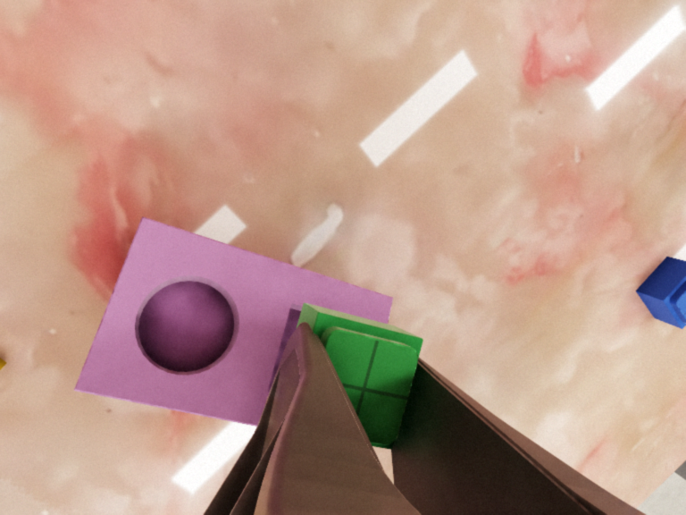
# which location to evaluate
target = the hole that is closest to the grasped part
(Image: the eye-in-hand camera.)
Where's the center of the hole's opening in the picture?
(321, 358)

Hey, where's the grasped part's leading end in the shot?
(337, 364)

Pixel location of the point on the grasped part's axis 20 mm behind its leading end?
(358, 384)

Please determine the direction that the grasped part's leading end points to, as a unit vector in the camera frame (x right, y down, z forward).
[-0.29, -0.03, 0.96]

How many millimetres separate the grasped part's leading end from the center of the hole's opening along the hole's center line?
24.0 mm

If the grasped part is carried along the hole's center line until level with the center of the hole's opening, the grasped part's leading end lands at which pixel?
(314, 360)

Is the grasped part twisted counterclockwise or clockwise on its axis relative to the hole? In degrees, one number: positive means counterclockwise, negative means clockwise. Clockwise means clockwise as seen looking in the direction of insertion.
1.9

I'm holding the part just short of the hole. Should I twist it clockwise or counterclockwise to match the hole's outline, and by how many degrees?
Clockwise, 1.9 degrees.

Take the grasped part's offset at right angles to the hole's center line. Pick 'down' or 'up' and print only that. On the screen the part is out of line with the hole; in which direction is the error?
down

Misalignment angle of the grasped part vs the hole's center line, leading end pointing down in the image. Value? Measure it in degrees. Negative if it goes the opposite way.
-12.6

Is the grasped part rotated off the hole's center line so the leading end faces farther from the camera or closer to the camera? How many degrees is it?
farther, 1.7 deg

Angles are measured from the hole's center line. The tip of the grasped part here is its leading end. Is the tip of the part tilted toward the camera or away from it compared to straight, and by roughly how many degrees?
Away from the camera, 1.7°

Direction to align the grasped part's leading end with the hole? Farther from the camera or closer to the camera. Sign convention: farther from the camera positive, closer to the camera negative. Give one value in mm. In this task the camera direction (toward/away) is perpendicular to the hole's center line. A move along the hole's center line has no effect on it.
2.7
